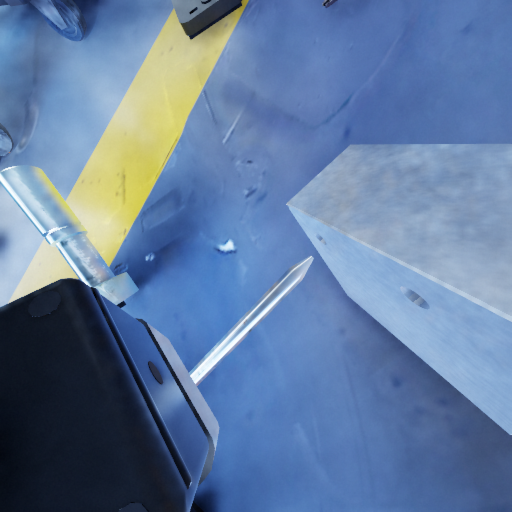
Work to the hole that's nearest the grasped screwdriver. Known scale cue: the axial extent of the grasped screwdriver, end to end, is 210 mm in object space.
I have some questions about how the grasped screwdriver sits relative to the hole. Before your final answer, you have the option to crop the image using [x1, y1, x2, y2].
[230, 190, 360, 320]
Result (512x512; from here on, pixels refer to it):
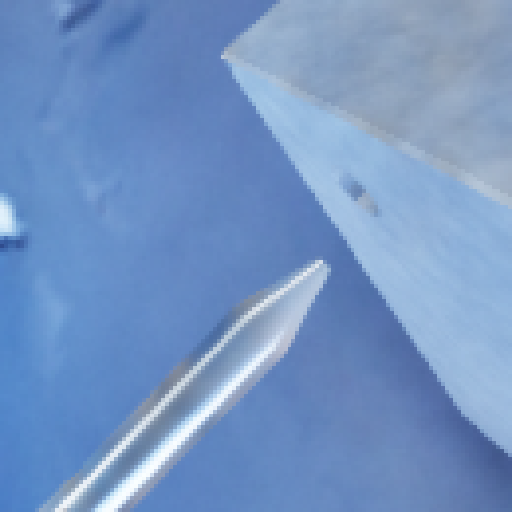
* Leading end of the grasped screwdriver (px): [324, 262]
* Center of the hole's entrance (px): [354, 190]
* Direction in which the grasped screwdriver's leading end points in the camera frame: [0.67, -0.72, -0.16]
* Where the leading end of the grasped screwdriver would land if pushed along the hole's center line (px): [394, 201]

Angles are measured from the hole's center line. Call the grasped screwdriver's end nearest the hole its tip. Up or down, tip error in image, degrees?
Up 3.9°

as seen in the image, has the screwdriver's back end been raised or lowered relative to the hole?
it's been lowered.

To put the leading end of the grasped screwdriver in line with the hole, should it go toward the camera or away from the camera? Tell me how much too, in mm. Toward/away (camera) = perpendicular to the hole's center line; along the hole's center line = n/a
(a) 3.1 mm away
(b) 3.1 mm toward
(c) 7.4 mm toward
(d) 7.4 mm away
d

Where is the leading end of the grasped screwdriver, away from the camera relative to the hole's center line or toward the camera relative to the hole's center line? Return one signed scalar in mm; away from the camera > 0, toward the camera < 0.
-7.4
